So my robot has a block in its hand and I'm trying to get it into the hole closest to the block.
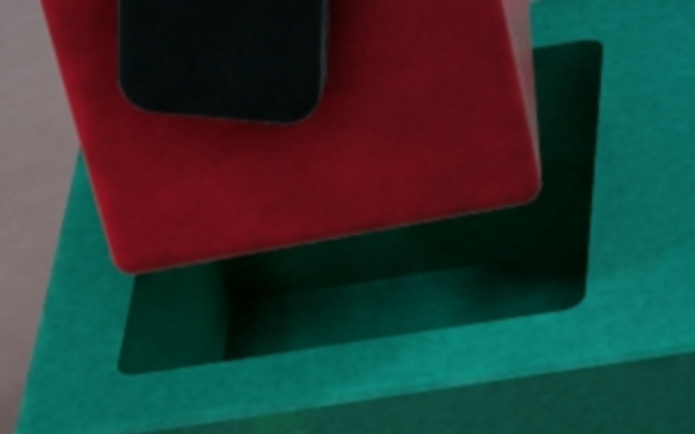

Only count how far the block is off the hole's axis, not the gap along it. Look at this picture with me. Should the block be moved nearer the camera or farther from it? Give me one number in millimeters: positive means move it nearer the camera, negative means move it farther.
+2.9 mm
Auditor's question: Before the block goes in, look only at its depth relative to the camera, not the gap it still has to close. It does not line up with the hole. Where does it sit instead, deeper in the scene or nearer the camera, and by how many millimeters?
Deeper in the scene, 2.9 mm
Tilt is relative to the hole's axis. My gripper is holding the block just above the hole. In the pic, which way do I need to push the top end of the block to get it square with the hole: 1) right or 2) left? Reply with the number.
2
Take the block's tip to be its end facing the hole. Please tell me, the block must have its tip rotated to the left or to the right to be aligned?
To the right.
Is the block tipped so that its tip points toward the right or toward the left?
Its tip points toward the left.
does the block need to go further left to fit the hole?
no
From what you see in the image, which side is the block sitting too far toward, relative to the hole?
The left
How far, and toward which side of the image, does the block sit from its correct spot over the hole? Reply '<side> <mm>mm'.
left 1.8mm
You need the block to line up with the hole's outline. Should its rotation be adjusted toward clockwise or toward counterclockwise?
It should be adjusted toward clockwise.
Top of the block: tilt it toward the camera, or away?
Toward
